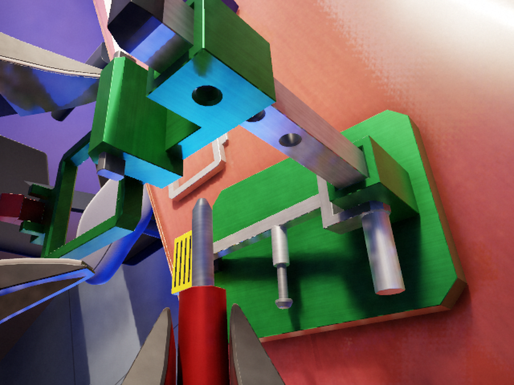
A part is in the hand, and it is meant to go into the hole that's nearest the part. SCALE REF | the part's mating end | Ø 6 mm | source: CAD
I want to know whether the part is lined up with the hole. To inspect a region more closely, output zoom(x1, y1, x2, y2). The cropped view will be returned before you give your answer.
zoom(50, 30, 350, 330)
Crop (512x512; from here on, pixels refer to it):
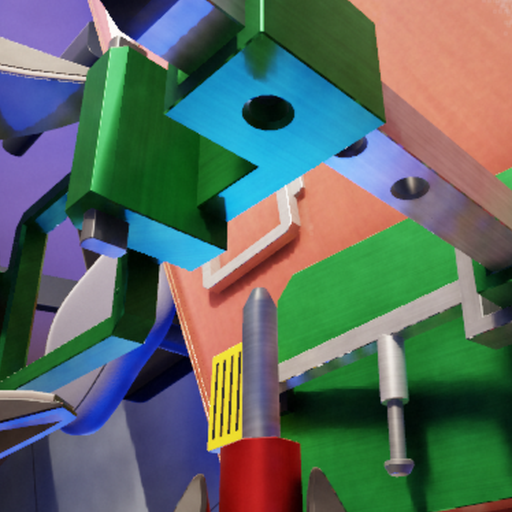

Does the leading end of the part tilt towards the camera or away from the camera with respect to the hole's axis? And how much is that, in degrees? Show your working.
If it were straight, the part would be seen about 63° from end-on
It's seen about 59° from end-on
Its back end leans 63 - 59 = 4° towards the camera, so its leading end points away from the camera
So: away, 4°

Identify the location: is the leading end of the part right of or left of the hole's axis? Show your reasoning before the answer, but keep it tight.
Leading end at [259, 289], hole at [268, 112]
Gap along the axis ≈ 21.0 mm
Pushed straight in, it lands at [259, 192]
Its miss has a component of 9.8 px left
Scale that way ≈ 5.67 px/mm
Offset = 9.8 / 5.67 = 1.7 mm
So: left

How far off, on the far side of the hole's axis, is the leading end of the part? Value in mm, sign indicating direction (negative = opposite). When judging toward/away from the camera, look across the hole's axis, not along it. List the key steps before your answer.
Leading end at [259, 289], hole at [268, 112]
Gap along the axis ≈ 21.0 mm
Pushed straight in, it lands at [259, 192]
Its miss has a component of 79.8 px away from the camera
Scale that way ≈ 3.52 px/mm
Offset = 79.8 / 3.52 = 22.7 mm
So: 22.7
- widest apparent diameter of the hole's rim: 42 px
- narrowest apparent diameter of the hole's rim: 28 px
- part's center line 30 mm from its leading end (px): [261, 455]
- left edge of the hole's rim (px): [246, 111]
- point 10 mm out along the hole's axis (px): [269, 161]
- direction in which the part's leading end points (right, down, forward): [-0.08, -0.84, 0.53]
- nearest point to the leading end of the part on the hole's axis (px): [269, 221]
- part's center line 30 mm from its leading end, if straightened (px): [260, 459]
